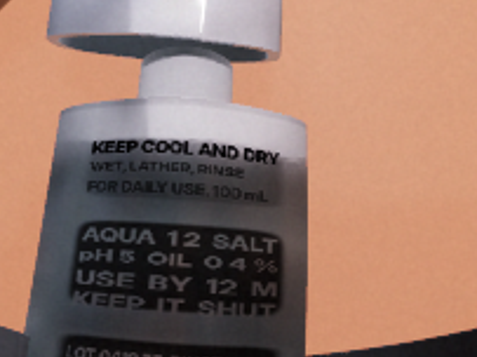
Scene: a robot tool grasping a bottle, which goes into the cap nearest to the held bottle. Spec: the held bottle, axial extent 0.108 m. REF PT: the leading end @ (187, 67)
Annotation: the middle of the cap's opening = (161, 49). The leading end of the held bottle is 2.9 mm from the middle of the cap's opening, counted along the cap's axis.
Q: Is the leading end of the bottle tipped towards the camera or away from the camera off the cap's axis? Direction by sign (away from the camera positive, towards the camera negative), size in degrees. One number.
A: +17

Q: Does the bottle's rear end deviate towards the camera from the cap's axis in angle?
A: Yes

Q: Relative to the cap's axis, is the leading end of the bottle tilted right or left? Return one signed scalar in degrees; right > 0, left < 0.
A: 0

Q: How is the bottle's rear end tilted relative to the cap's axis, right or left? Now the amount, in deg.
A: 0°

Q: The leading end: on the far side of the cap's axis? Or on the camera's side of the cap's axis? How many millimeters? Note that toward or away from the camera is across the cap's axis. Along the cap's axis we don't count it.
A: Can't tell exactly from this view: probably between 8.0 mm to the camera's side and 3.0 mm to the far side. I'd look again from closer, or from another side.
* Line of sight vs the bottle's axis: 64°
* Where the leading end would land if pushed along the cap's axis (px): (188, 52)
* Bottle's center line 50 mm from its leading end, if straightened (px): (162, 320)
